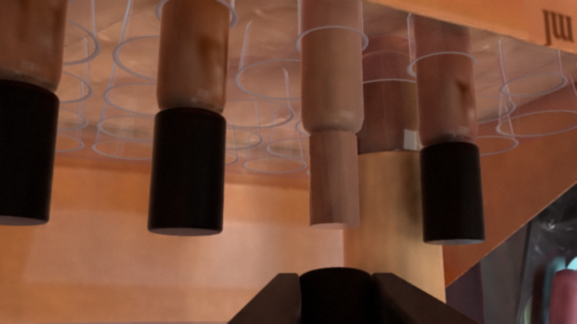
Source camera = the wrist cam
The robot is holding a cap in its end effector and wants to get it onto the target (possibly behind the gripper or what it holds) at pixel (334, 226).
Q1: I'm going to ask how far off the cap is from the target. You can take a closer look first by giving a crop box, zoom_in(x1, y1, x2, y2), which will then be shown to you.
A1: zoom_in(220, 154, 390, 324)
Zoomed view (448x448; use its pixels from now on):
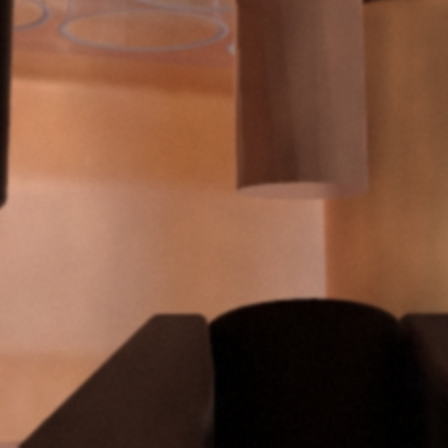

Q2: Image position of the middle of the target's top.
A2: [301, 191]

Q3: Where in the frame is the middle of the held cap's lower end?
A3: [302, 324]

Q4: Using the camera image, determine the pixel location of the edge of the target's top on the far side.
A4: [301, 200]

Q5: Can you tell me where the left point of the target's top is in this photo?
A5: [234, 192]

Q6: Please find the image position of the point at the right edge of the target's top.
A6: [368, 190]

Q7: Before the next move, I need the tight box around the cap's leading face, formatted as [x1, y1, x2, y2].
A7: [204, 295, 400, 350]

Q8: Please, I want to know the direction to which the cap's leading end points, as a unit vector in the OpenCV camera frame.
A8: [-0.01, -0.88, 0.47]

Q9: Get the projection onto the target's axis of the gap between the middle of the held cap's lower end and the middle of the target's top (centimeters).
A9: 1.1 cm

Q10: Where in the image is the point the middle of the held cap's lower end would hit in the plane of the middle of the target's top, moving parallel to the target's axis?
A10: [299, 175]

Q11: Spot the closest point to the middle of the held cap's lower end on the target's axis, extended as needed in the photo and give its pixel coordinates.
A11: [304, 329]

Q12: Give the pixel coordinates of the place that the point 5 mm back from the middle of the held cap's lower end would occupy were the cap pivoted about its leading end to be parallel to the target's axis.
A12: [303, 393]

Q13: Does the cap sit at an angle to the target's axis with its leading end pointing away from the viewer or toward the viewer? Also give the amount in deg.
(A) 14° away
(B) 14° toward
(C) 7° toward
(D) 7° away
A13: A

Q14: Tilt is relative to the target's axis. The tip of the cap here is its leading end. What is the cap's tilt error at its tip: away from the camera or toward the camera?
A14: The tip is off by 14° away from the camera.

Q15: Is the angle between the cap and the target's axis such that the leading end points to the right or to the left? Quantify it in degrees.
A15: Left, 2°

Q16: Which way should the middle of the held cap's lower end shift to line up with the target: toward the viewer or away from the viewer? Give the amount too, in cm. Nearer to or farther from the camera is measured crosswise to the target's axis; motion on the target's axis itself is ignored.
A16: Away, 0.9 cm

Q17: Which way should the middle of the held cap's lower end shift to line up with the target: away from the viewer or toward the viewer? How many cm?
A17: Away, 0.9 cm

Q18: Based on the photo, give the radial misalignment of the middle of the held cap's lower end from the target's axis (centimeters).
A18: 0.9 cm
